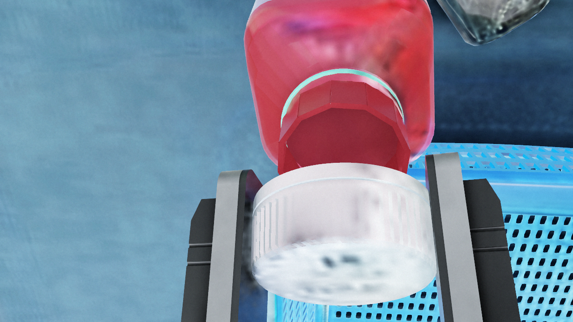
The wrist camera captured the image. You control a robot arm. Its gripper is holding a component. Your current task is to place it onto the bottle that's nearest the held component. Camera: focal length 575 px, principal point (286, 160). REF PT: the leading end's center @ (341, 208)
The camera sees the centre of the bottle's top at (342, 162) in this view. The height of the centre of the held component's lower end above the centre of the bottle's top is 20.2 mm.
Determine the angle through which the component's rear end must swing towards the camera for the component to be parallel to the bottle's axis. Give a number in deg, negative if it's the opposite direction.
26
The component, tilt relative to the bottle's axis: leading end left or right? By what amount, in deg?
0 deg
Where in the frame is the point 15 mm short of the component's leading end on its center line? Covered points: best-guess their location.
(343, 271)
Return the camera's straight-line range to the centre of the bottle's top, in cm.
14.8 cm
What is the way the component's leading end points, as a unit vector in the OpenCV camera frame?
[0.03, -0.85, 0.52]
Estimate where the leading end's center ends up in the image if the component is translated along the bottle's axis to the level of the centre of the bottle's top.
(340, 161)
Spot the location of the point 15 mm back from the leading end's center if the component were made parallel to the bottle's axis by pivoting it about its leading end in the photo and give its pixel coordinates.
(342, 252)
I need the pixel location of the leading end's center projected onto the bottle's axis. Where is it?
(343, 209)
